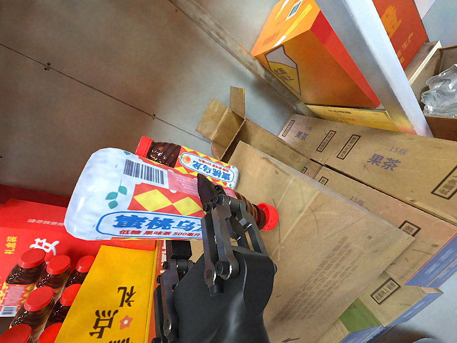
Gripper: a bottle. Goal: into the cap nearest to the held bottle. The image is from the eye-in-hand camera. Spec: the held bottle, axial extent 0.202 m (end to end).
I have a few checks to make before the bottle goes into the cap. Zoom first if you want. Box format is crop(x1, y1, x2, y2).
crop(150, 170, 280, 300)
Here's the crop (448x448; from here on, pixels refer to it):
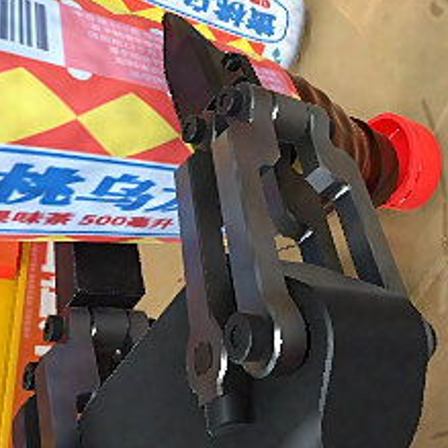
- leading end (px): [366, 168]
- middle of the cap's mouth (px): [380, 158]
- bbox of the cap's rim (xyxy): [354, 118, 410, 199]
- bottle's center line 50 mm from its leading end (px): [281, 153]
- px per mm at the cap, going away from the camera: 1.6
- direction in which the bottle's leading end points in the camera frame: [0.74, 0.29, 0.60]
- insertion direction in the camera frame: [0.83, 0.34, 0.45]
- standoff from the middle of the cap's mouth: 5.4 mm
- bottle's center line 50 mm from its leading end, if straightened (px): [270, 142]
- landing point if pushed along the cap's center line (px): [375, 170]
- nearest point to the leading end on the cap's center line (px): [371, 155]
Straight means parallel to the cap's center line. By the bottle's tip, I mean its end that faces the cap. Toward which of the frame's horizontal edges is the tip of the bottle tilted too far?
Toward the top edge
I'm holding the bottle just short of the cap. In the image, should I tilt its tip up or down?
Down
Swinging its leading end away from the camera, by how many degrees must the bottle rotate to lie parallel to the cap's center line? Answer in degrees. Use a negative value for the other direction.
-10
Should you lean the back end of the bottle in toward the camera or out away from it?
away
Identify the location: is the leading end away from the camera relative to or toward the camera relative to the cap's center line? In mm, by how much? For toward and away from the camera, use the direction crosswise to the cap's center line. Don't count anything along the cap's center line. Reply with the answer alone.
away, 1.4 mm
